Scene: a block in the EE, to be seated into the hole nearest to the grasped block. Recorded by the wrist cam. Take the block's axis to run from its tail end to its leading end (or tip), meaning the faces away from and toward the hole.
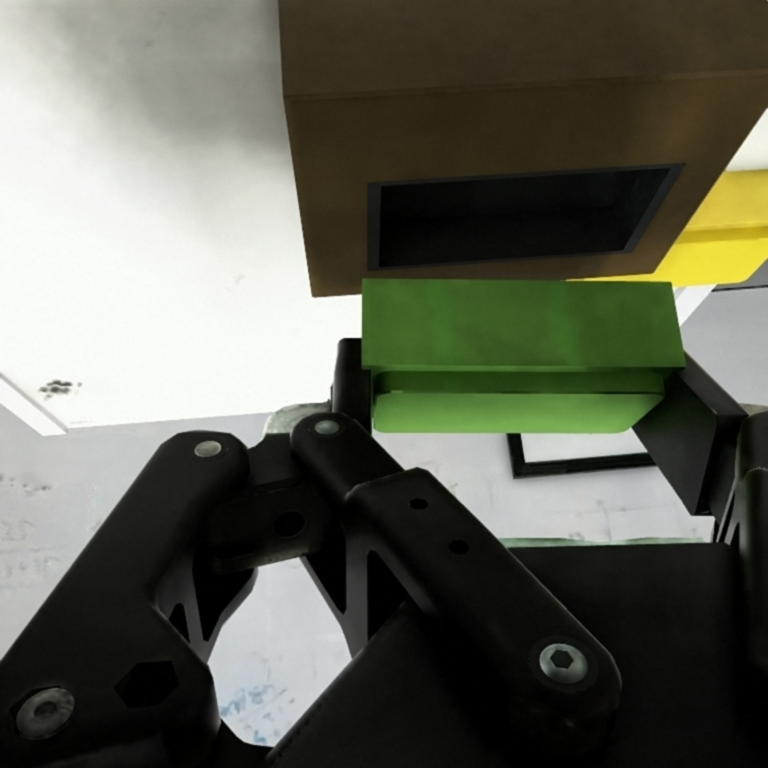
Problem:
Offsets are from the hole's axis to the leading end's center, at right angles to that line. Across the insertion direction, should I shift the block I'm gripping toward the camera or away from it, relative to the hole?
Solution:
I should shift it away from the camera.
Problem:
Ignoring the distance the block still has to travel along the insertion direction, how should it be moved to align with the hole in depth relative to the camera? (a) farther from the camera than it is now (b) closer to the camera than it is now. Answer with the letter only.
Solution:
a
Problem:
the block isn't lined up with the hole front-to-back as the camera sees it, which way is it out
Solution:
forward, toward the camera
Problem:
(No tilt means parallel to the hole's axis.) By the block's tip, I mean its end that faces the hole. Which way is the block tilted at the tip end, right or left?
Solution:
Right
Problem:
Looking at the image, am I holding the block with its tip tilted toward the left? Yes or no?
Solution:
No
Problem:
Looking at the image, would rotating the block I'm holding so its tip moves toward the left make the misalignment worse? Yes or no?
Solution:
No
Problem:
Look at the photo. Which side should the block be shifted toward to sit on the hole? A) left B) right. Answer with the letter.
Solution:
B
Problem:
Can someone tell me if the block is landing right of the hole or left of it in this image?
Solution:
It's landing left of it.
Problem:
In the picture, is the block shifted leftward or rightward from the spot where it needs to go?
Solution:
It's shifted leftward.
